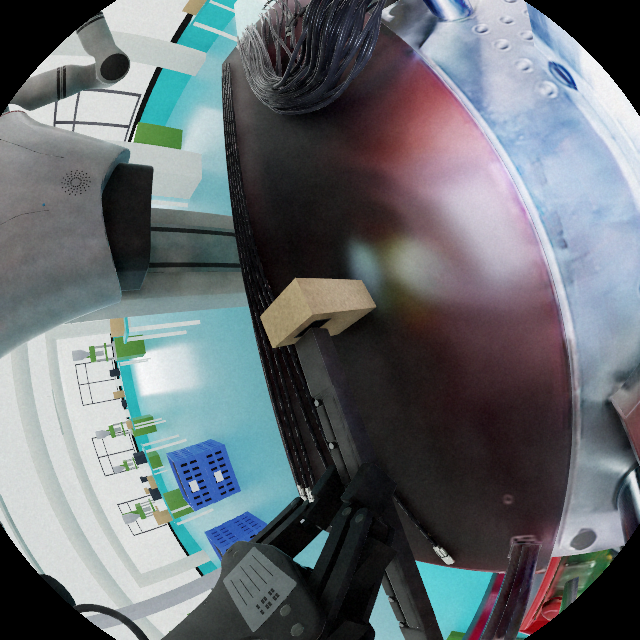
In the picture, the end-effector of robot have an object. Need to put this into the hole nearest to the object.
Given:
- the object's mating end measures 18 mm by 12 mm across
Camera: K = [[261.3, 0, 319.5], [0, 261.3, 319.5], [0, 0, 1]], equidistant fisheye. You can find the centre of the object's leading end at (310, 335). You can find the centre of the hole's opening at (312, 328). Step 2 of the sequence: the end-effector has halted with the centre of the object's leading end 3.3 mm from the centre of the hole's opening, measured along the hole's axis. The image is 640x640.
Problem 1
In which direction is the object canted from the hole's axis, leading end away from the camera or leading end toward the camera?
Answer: Away
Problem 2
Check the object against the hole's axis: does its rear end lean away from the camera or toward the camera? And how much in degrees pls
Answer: 10° toward
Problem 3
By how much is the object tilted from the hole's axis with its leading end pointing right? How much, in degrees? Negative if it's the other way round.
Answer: +5
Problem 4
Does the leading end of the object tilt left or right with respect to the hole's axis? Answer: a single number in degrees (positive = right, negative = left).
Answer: +5
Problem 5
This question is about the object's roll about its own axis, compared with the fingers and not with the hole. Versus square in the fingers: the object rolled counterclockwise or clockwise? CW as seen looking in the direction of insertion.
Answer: Clockwise
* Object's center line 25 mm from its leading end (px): (325, 377)
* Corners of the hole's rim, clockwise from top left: (294, 337), (314, 321), (330, 319), (310, 334)
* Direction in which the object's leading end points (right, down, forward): [-0.31, -0.84, 0.45]
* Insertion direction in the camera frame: [-0.42, -0.87, 0.27]
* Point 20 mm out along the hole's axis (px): (327, 360)
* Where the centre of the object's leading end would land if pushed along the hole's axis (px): (308, 330)
